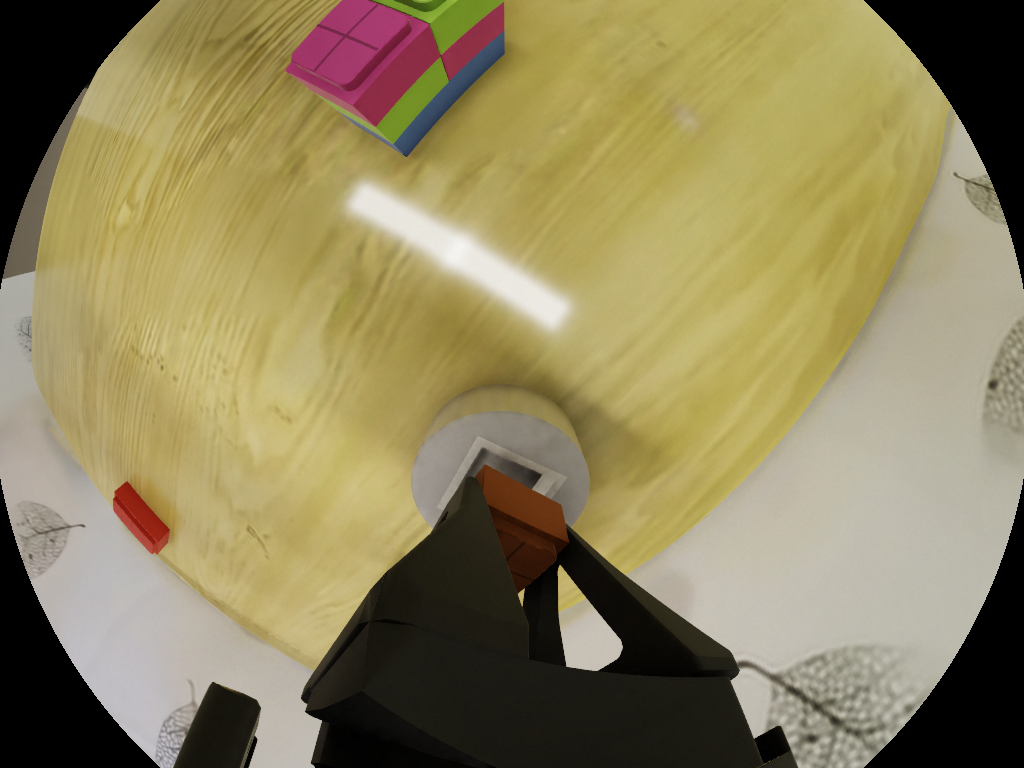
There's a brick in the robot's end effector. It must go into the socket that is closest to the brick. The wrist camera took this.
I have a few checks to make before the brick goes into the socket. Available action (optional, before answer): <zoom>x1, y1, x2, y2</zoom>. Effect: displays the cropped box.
<zoom>390, 350, 640, 600</zoom>
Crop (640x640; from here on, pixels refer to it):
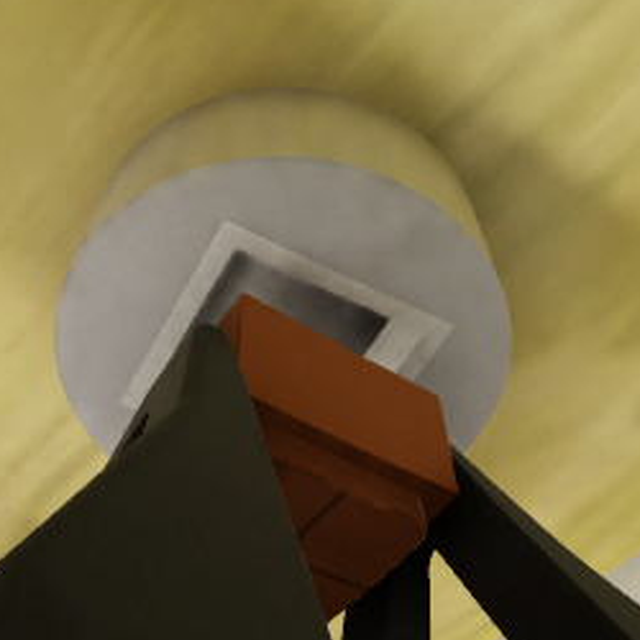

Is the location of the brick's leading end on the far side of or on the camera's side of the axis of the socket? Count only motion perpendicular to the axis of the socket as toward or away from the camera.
camera's side

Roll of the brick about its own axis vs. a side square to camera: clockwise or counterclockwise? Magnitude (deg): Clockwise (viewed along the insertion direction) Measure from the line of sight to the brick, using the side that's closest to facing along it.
33° clockwise

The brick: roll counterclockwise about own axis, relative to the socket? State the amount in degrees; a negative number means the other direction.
-6

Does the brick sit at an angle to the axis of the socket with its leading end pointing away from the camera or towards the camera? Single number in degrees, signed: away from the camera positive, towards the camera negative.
-1
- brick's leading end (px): (279, 423)
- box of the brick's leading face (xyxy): [123, 291, 440, 529]
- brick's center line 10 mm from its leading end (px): (278, 473)
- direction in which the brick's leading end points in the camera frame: [-0.03, -0.34, 0.94]
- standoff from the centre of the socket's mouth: 18.7 mm
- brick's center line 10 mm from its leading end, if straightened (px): (278, 472)
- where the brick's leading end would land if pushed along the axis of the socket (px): (281, 346)
